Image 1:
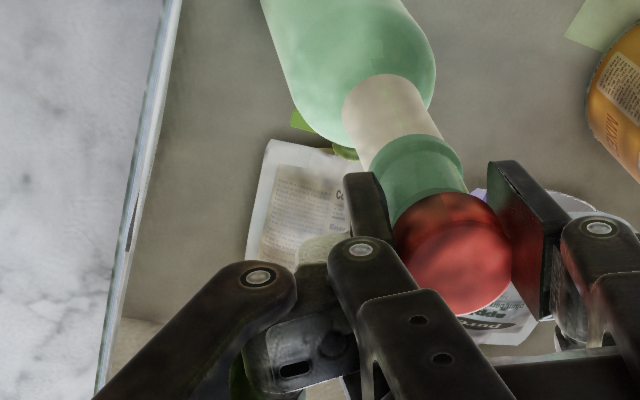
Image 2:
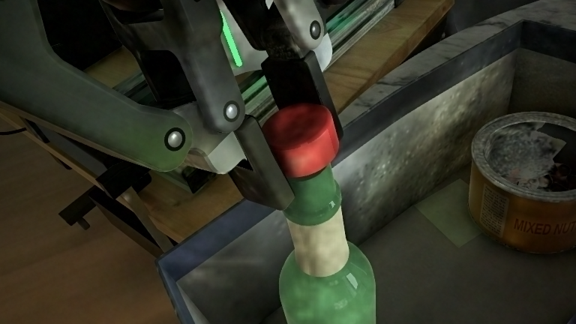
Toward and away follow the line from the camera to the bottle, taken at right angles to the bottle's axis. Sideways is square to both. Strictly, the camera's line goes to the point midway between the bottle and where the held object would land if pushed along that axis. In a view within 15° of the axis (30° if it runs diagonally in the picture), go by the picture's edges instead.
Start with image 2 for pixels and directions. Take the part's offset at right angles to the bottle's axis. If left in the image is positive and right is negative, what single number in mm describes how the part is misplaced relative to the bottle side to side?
-2.0 mm

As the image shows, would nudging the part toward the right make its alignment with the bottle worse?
Yes

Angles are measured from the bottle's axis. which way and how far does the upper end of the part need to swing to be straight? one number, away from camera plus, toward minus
-3°

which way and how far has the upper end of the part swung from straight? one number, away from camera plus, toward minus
+3°

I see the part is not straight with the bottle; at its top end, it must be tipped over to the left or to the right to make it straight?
It must be tipped to the right.
